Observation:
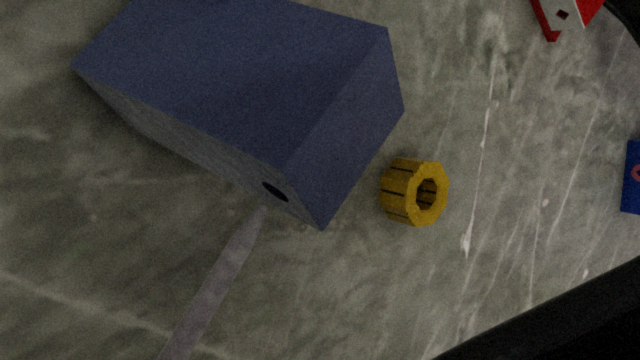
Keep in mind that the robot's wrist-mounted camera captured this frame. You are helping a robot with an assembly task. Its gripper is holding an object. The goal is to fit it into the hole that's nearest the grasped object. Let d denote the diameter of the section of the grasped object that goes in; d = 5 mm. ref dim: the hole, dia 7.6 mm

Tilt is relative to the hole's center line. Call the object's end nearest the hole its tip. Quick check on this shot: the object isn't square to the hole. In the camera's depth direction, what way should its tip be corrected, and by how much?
Toward the camera, 14.9°
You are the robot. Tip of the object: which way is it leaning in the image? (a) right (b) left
b
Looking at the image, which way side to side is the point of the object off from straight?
Left
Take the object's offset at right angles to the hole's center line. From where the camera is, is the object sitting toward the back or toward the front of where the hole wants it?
front
